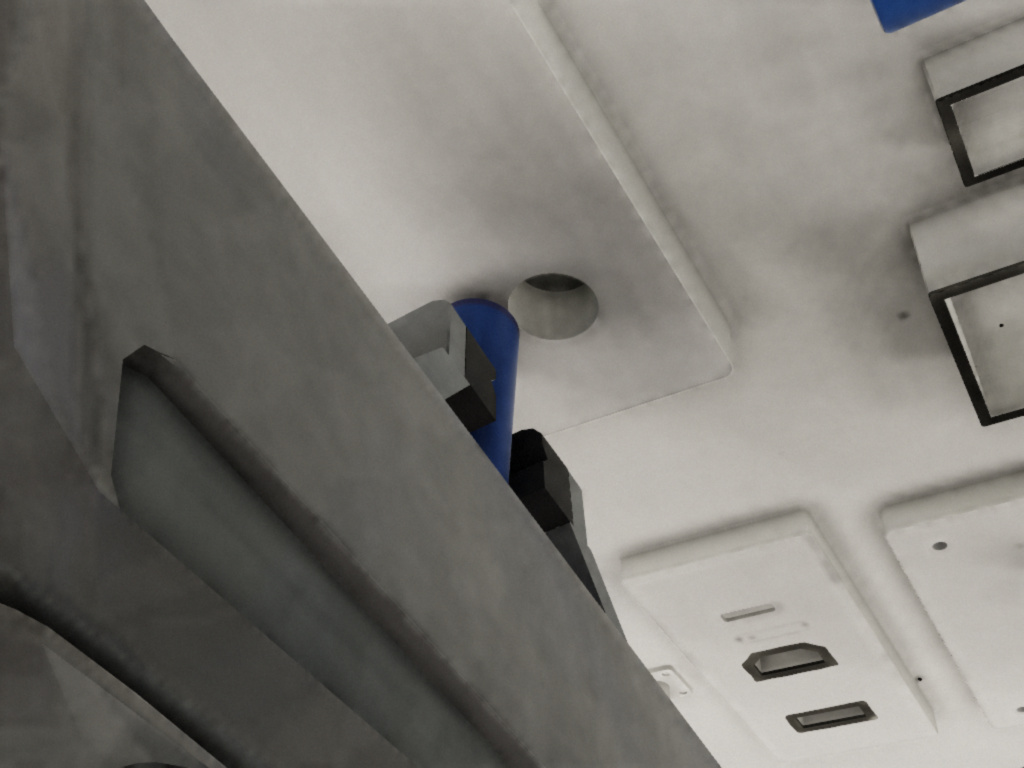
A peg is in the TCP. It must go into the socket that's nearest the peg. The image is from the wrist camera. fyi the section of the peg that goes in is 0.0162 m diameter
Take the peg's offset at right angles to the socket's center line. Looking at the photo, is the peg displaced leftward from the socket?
Yes
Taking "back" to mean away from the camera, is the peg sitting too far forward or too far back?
too far back
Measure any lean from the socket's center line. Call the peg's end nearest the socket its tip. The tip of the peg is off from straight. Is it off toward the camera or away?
away
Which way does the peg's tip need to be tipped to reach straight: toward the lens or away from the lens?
Toward the lens, by 7°.
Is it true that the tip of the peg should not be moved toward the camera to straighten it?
No
